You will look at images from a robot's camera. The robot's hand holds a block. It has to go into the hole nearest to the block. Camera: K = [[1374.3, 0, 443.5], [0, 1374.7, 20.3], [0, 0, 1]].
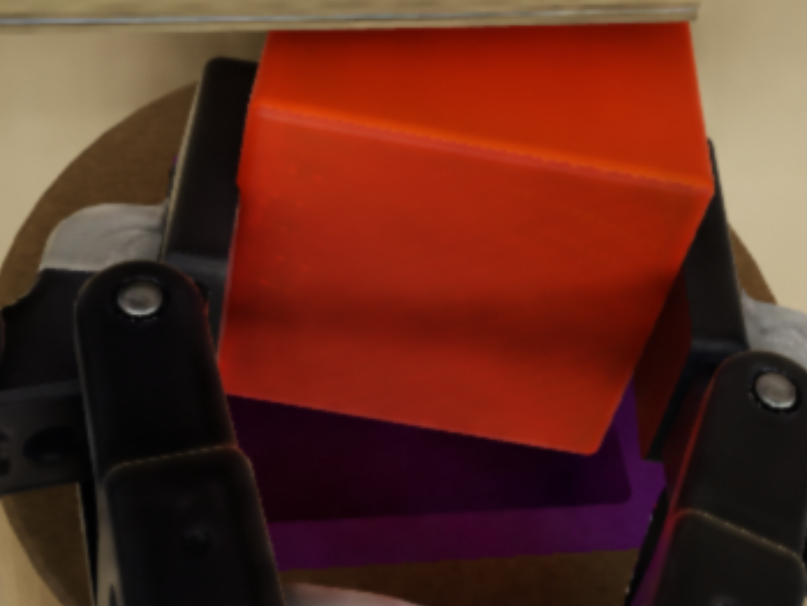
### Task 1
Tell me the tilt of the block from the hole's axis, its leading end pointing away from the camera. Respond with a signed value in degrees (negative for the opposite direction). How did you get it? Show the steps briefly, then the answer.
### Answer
Leading end at (416, 276)
30 mm back along its center line: (458, 123)
If it were straight, that would be at (448, 135)
The difference has a component of 15.0 px away from the camera
At about 5.56 px/mm, that's 15.0 / 5.56 = 2.7 mm
Its rear end leans asin(2.7 / 30) = 5° that way, so its leading end points towards the camera
Answer: -5
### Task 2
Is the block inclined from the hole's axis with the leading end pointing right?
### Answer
no
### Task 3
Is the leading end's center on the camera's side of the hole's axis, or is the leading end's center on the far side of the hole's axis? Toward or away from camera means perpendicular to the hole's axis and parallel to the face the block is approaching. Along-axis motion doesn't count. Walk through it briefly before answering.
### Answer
Leading end at (416, 276), hole at (407, 330)
Gap along the axis ≈ 5.5 mm
Pushed straight in, it lands at (411, 299)
Its miss has a component of 30.9 px away from the camera
Scale that way ≈ 5.7 px/mm
Offset = 30.9 / 5.7 = 5.4 mm
Answer: far side
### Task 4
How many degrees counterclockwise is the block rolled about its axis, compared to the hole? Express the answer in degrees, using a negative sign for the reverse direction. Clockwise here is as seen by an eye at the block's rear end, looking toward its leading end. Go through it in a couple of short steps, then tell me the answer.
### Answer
Across its leading end, its midline runs from (239, 245) to (591, 307)
Matched to the hole, that would run from (236, 273) to (586, 279)
So it's rolled about 12° clockwise
Answer: -12
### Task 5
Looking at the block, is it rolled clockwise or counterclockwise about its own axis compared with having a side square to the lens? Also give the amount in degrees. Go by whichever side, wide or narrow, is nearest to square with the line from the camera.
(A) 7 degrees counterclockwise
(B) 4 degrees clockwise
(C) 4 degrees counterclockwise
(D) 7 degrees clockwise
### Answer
A
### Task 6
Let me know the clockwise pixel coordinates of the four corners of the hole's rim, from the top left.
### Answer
(211, 182), (553, 180), (634, 503), (217, 525)
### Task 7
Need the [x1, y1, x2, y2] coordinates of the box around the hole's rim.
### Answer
[211, 180, 634, 525]
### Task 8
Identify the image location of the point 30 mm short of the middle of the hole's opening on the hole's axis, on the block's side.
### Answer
(438, 194)
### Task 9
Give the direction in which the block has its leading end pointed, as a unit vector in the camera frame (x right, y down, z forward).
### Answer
[-0.19, 0.78, 0.60]
